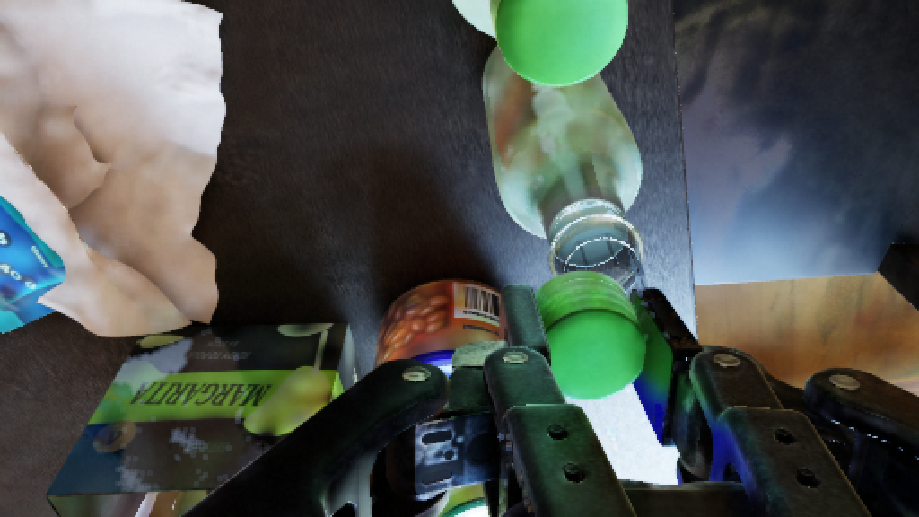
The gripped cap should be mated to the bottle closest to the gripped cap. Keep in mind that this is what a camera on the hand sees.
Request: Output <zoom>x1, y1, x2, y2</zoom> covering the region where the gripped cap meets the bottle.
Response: <zoom>490, 210, 730, 450</zoom>
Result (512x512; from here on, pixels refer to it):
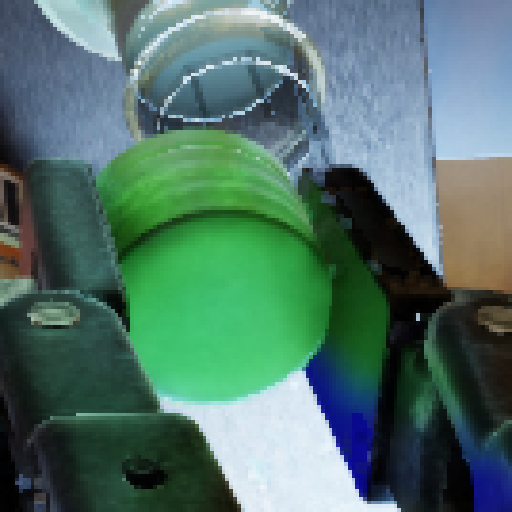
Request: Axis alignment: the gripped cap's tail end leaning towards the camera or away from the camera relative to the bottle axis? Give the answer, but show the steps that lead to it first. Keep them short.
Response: If it were straight, the gripped cap would be seen about 40° from end-on
It's seen about 33° from end-on
Its tail end leans 40 - 33 = 7° towards the camera, so its leading end points away from the camera
Answer: Towards
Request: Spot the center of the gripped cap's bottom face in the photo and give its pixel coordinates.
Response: [188, 224]
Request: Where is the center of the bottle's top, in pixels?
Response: [253, 183]
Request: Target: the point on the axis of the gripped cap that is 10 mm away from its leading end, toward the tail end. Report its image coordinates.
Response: [202, 273]
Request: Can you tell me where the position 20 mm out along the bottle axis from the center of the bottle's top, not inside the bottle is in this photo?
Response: [292, 297]
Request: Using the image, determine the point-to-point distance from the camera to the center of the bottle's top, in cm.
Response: 17.6 cm
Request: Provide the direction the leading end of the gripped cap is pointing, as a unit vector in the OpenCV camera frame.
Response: [0.00, -0.45, 0.89]
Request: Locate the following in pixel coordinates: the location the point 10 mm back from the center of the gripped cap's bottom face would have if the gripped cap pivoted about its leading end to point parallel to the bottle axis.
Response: [203, 282]
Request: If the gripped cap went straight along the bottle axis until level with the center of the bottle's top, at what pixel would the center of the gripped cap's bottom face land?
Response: [181, 201]
